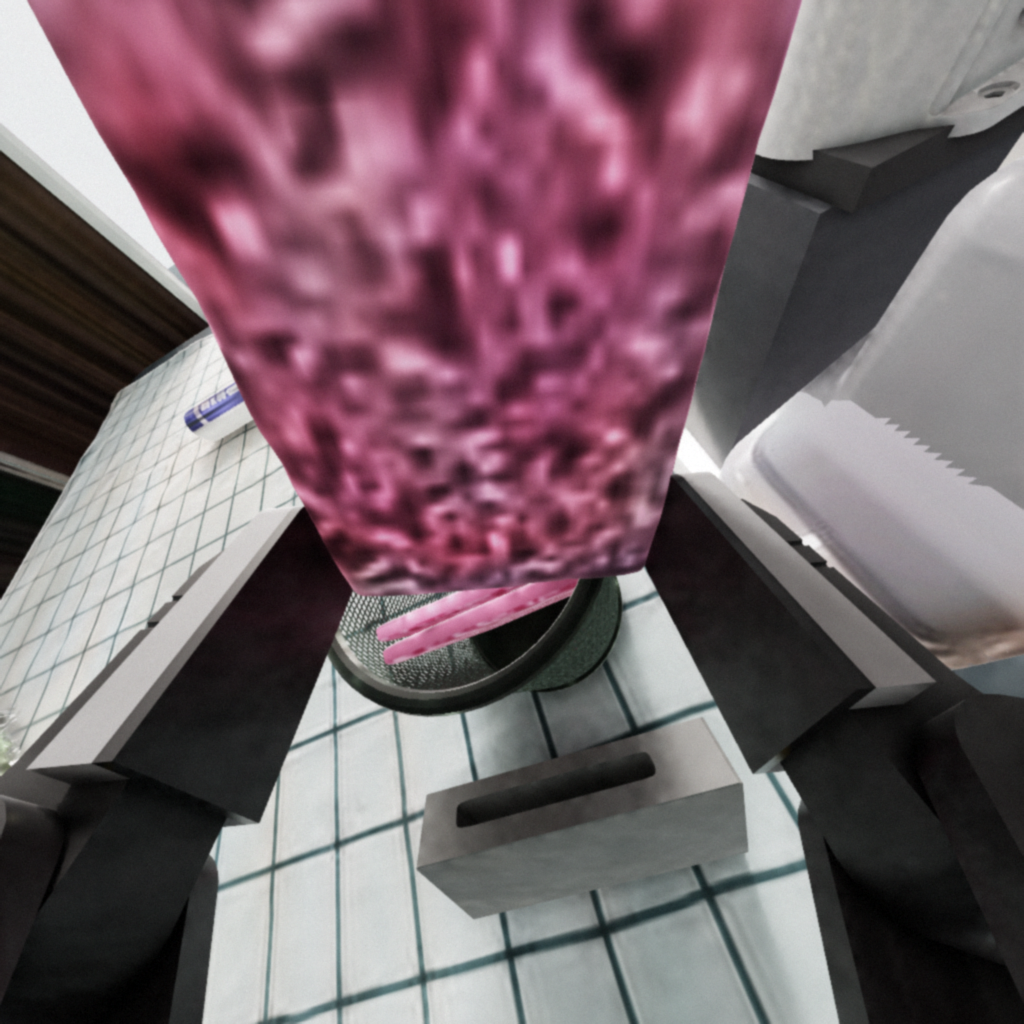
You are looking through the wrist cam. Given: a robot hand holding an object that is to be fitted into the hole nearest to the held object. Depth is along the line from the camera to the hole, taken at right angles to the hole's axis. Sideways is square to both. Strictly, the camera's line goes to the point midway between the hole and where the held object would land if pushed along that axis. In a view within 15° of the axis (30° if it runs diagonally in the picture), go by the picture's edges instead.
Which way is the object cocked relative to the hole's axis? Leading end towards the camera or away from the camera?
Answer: away

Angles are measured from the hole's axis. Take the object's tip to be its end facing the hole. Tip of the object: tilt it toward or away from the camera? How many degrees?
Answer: Toward, 16.2°

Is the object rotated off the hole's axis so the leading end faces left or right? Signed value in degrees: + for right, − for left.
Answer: -9.9

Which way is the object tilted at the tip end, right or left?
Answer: Left

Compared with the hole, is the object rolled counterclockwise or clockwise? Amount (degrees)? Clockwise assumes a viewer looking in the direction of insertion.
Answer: clockwise, 2.7°

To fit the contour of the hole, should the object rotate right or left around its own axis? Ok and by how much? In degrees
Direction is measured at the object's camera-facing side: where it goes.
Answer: right, 2.7°

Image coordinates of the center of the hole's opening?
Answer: (552, 789)

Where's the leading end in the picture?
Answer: (502, 581)

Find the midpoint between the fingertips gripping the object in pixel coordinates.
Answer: (494, 537)

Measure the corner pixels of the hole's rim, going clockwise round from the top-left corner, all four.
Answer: (457, 802), (647, 749), (658, 775), (455, 830)

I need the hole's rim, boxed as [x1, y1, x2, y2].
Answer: [455, 749, 658, 830]

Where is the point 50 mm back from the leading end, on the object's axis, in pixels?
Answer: (466, 298)

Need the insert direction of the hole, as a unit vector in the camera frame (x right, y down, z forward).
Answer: [0.33, 0.85, 0.42]

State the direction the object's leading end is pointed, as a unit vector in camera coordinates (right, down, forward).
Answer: [0.07, 0.80, 0.60]

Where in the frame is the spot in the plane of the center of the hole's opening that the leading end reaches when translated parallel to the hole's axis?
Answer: (587, 767)
